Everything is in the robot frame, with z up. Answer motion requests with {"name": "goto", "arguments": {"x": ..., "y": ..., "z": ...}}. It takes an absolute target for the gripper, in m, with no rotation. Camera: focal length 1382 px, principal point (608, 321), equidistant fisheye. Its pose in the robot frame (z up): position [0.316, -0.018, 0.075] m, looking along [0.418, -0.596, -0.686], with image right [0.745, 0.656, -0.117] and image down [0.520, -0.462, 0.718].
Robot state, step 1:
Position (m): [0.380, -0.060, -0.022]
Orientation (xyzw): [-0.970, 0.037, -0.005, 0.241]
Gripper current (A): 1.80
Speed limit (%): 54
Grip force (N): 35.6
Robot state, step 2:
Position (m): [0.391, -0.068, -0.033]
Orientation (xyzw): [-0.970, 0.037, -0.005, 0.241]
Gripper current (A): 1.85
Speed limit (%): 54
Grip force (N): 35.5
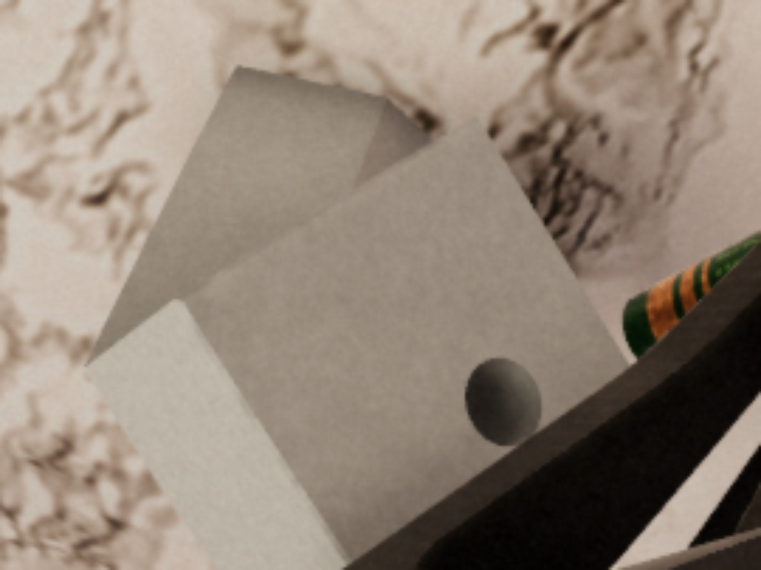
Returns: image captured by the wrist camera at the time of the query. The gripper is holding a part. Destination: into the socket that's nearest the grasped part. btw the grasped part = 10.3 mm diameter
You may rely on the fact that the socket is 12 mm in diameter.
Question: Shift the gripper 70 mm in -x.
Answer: {"name": "goto", "arguments": {"x": 0.321, "y": -0.068, "z": -0.033}}
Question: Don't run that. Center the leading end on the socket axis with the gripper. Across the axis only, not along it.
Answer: {"name": "goto", "arguments": {"x": 0.391, "y": -0.069, "z": -0.030}}
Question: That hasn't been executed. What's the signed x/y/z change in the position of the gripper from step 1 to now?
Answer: [0.011, -0.008, -0.011]
